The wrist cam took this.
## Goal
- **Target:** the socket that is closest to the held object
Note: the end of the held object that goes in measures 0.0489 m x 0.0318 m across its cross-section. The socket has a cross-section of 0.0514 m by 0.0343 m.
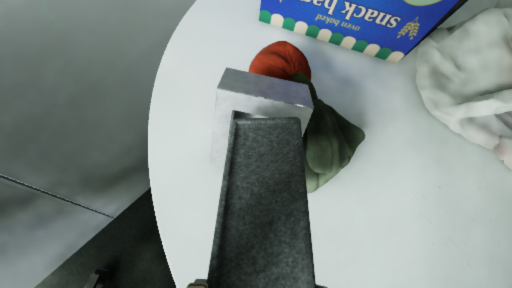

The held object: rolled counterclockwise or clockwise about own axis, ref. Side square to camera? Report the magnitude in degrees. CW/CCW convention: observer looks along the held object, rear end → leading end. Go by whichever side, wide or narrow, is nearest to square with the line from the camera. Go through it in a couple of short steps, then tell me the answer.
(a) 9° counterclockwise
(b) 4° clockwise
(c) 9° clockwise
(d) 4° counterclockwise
Across its leading end, its midline runs from (237, 132) to (297, 130)
Square to the camera, that would run from (237, 130) to (297, 132)
So it's rolled about 4° counterclockwise
Answer: d
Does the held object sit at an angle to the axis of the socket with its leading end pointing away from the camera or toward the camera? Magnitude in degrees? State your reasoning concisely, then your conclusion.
Leading end at (267, 131)
50 mm back along its center line: (265, 191)
If it were straight, that would be at (265, 180)
The difference has a component of 13.2 px away from the camera
At about 1.12 px/mm, that's 13.2 / 1.12 = 11.8 mm
Its rear end leans asin(11.8 / 50) = 14° that way, so its leading end points toward the camera
Answer: 14° toward
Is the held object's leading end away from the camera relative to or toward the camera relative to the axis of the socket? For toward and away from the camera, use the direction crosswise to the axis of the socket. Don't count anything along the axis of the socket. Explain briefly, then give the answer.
Leading end at (267, 131), socket at (259, 132)
Gap along the axis ≈ 18.7 mm
Pushed straight in, it lands at (267, 118)
Its miss has a component of 15.2 px toward the camera
Scale that way ≈ 1.0 px/mm
Offset = 15.2 / 1.0 = 15.2 mm
Answer: Toward
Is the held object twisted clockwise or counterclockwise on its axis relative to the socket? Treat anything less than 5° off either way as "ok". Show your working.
Across its leading end, its midline runs from (237, 132) to (297, 130)
Matched to the socket, that would run from (237, 126) to (296, 135)
So it's rolled about 16° counterclockwise
Answer: Counterclockwise
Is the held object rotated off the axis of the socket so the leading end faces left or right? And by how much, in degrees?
1° left
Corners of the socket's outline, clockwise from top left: (232, 109), (293, 122), (282, 153), (227, 142)
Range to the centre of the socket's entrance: 20.3 cm
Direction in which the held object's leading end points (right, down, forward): [0.05, -0.79, 0.62]
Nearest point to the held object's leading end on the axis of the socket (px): (257, 146)
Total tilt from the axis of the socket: 14°
